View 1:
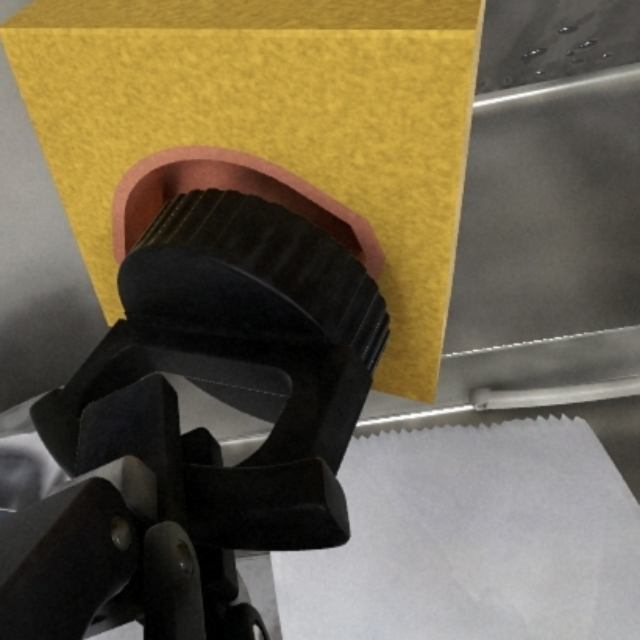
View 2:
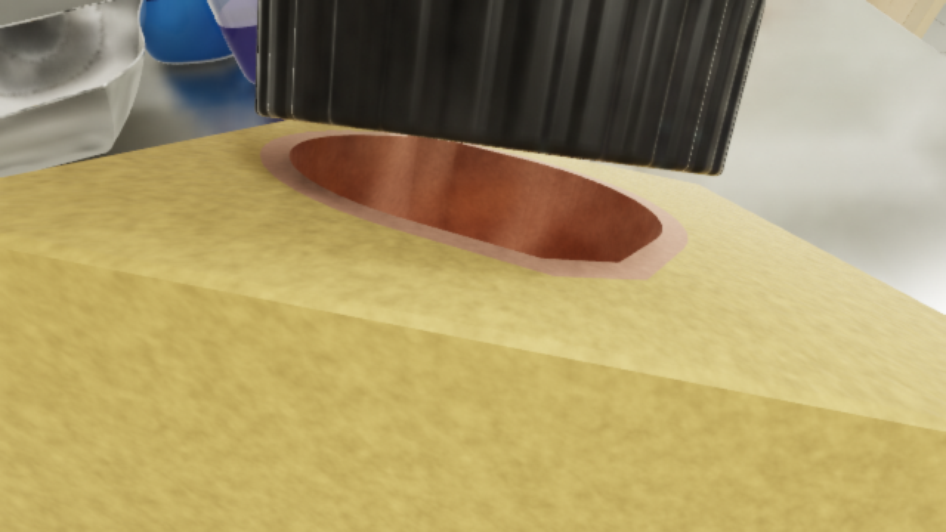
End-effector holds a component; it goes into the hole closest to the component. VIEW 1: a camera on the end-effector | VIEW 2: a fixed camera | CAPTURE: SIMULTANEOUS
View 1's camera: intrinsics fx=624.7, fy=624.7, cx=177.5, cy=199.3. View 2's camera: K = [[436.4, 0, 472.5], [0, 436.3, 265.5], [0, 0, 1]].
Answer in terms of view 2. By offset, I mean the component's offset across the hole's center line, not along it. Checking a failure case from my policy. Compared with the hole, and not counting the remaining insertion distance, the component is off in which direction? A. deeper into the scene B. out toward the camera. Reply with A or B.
B

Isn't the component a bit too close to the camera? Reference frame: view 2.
Yes

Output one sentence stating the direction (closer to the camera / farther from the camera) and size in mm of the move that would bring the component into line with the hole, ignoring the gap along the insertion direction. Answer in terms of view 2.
Move it 11.8 mm farther from the camera.

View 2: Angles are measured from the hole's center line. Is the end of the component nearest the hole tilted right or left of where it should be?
right

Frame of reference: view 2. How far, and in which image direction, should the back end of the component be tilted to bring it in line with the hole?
4.1° to the right

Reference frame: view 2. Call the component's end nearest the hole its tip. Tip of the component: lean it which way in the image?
Left

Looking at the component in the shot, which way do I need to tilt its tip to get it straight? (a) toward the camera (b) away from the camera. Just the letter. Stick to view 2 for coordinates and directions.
b

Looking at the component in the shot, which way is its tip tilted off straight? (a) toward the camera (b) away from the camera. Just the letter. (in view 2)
a
